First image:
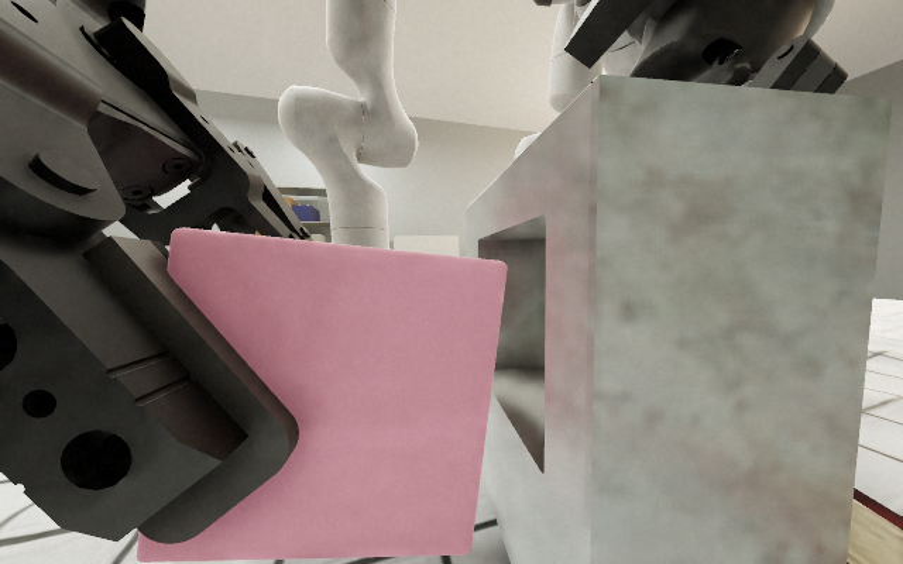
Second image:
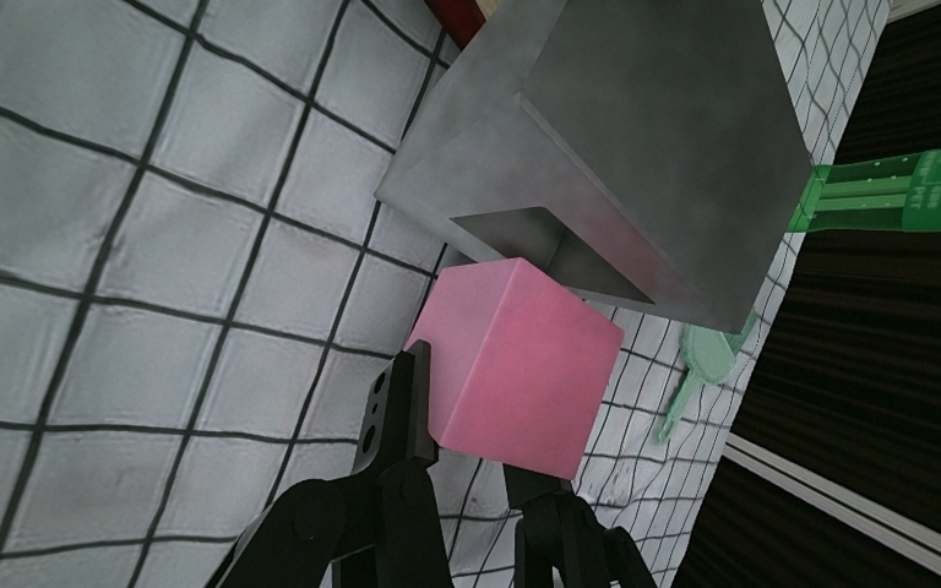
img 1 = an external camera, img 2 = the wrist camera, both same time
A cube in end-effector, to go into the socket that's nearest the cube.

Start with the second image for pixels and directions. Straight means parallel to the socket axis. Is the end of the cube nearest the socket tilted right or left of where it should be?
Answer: left

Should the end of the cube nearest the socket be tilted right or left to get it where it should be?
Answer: right

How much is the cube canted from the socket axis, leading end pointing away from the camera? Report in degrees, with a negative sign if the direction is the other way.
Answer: 8

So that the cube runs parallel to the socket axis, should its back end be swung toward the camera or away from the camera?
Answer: away

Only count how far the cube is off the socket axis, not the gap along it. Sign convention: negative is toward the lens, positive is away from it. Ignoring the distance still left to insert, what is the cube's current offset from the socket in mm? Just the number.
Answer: 11.6

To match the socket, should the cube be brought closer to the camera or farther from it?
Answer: Closer

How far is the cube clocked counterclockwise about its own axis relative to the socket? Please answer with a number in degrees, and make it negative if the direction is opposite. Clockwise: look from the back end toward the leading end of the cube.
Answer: 2

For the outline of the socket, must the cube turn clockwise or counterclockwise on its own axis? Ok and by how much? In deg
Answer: 2° clockwise
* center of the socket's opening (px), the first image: x=500, y=321
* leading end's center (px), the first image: x=465, y=362
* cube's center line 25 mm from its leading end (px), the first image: x=366, y=354
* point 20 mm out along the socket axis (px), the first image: x=432, y=325
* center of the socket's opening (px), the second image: x=541, y=257
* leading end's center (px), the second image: x=526, y=295
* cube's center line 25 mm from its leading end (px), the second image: x=500, y=358
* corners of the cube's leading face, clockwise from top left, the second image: x=442, y=266, x=522, y=254, x=627, y=331, x=528, y=317
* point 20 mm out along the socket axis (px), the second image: x=515, y=310
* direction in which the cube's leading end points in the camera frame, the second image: [0.40, -0.89, 0.20]
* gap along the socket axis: 12.3 mm
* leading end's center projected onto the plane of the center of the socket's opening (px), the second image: x=540, y=266
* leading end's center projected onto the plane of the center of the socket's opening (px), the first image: x=511, y=359
